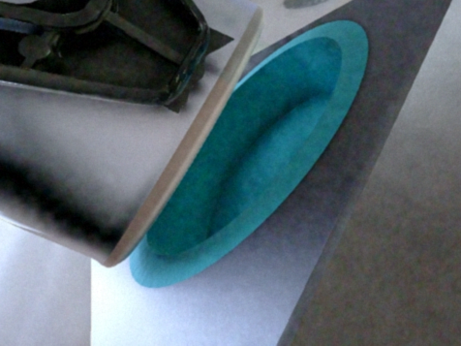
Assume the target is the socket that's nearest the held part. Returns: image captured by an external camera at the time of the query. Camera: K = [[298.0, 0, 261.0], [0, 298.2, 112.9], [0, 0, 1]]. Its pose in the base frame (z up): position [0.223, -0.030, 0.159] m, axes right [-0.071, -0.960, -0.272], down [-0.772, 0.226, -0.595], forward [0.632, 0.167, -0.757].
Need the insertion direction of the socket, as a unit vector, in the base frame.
[-0.34, -0.46, -0.82]
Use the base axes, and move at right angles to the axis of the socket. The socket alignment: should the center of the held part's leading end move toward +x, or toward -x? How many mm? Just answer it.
+x, 7.0 mm
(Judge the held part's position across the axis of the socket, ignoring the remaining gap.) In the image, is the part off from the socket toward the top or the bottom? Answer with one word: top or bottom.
bottom
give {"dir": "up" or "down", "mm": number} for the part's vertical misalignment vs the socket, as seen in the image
{"dir": "down", "mm": 7.2}
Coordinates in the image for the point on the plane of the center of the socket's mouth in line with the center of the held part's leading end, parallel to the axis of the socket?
(221, 151)
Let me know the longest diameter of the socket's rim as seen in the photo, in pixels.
279 px
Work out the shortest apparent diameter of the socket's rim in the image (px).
89 px
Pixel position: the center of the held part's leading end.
(194, 129)
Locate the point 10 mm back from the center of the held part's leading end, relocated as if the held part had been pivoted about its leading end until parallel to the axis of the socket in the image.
(164, 104)
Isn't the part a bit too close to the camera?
Yes
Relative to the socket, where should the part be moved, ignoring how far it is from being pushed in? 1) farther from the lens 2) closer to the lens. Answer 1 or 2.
1
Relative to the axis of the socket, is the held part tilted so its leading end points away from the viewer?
No
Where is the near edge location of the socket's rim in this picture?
(288, 163)
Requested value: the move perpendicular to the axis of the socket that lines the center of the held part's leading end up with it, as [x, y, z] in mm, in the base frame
[7.0, -3.9, -0.7]
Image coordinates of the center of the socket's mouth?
(234, 129)
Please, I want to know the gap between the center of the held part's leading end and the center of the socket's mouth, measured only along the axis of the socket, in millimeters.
9.5 mm
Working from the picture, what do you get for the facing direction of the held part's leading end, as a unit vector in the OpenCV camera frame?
[0.83, 0.50, 0.23]
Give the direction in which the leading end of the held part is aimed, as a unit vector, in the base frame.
[-0.30, -0.65, -0.70]
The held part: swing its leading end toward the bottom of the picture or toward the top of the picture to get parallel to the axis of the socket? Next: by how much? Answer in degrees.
Down, 11 degrees
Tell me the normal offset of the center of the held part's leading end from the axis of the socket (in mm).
8.0 mm
